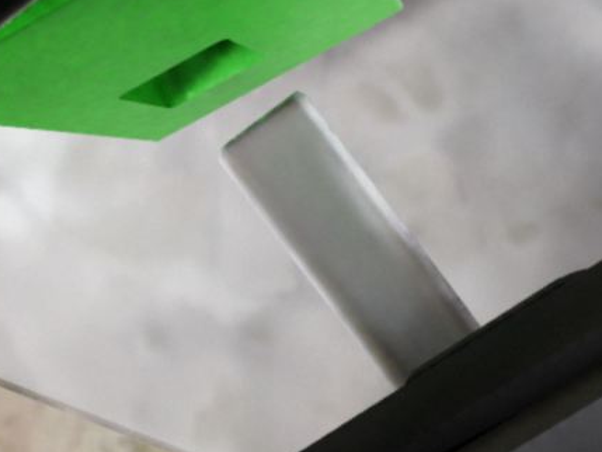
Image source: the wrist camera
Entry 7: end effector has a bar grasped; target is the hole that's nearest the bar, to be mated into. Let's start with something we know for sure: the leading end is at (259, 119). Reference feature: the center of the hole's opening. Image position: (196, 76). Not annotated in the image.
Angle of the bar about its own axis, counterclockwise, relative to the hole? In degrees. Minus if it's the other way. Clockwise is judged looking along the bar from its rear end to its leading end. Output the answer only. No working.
-11
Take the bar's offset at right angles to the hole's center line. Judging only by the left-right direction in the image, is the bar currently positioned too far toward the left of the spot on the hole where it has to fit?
No
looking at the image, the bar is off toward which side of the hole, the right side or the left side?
the right side
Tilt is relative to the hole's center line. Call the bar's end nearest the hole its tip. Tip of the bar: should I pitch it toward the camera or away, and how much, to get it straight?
Away, 14°
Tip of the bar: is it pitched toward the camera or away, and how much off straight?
Toward, 14°
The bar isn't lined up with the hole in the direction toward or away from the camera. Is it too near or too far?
Too far
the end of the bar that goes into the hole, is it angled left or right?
left
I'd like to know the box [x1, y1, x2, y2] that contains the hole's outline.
[115, 37, 267, 109]
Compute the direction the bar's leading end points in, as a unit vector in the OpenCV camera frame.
[-0.60, -0.80, -0.07]
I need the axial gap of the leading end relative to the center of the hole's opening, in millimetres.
8 mm
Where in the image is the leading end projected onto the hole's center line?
(220, 129)
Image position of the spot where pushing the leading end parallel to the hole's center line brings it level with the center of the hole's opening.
(235, 68)
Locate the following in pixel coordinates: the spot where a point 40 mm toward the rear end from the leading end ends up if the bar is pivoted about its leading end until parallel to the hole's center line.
(382, 382)
